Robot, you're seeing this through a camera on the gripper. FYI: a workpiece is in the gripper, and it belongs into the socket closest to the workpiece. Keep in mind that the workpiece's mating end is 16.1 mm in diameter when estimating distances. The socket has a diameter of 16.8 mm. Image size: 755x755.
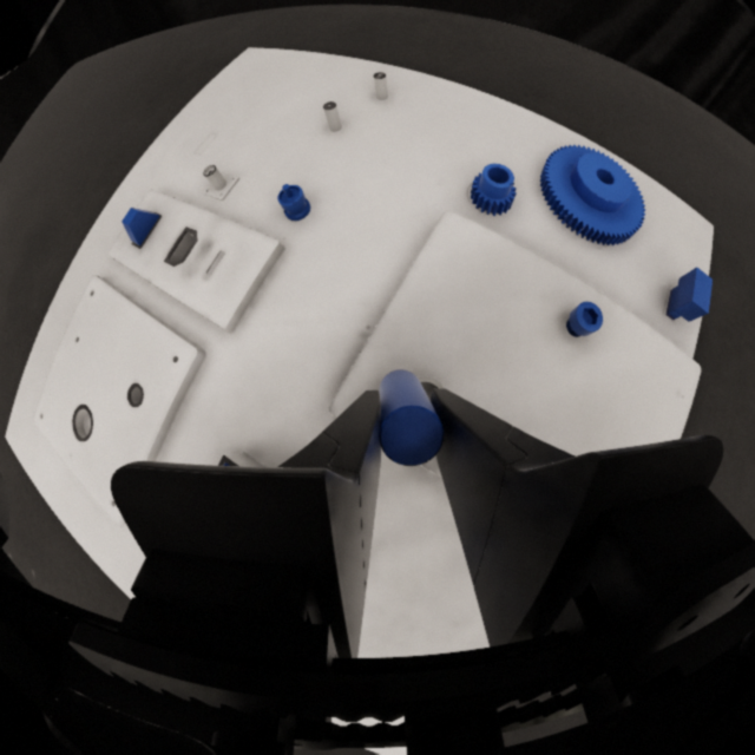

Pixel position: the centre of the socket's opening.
(425,398)
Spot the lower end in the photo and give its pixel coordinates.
(400,390)
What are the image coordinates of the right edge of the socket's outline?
(446,398)
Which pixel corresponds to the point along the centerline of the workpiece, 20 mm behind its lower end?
(404,404)
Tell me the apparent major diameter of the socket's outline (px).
43
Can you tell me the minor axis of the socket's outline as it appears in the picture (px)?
42
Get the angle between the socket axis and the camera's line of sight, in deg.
5
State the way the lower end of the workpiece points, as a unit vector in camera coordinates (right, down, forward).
[0.00, -0.20, 0.98]
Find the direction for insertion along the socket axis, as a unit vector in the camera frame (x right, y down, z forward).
[0.10, 0.14, 0.99]
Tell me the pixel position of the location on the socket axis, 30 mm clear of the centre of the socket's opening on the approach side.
(428,390)
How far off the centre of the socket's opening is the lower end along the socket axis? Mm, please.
Hard to tell when looking along the axis: roughly 0 to 13 mm. A look from the side would settle it.
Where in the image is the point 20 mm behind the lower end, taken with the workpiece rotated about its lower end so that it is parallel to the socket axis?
(398,383)
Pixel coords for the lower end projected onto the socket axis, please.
(425,397)
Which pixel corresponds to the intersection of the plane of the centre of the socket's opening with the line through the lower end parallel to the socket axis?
(401,392)
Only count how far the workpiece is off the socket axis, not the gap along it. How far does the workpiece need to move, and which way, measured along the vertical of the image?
3 mm toward the bottom
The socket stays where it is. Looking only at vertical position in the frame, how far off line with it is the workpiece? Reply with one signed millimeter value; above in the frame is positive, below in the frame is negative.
+3 mm
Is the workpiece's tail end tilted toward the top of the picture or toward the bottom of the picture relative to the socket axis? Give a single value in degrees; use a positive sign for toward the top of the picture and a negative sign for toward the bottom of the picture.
-20
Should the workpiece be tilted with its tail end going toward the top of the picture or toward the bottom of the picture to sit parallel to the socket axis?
up
